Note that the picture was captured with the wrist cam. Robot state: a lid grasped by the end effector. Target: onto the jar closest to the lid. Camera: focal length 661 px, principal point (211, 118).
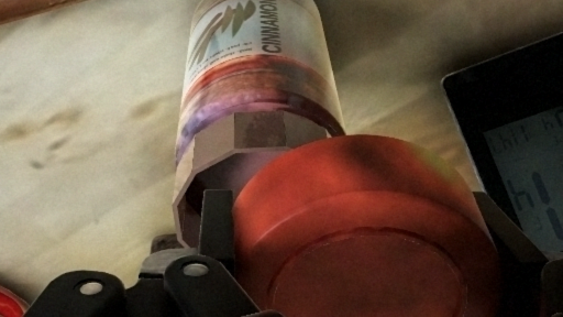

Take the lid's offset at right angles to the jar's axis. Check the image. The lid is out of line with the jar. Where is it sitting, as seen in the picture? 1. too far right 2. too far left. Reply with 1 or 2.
1

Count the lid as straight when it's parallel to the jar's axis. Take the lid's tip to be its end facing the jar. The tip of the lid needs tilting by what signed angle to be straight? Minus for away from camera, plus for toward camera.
+4°

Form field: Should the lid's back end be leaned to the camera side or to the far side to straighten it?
The back end should be leaned 4° to the far side.

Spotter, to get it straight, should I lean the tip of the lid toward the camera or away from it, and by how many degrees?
Toward the camera, 4°

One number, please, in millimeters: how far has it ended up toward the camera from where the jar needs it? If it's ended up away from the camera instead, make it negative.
+13 mm
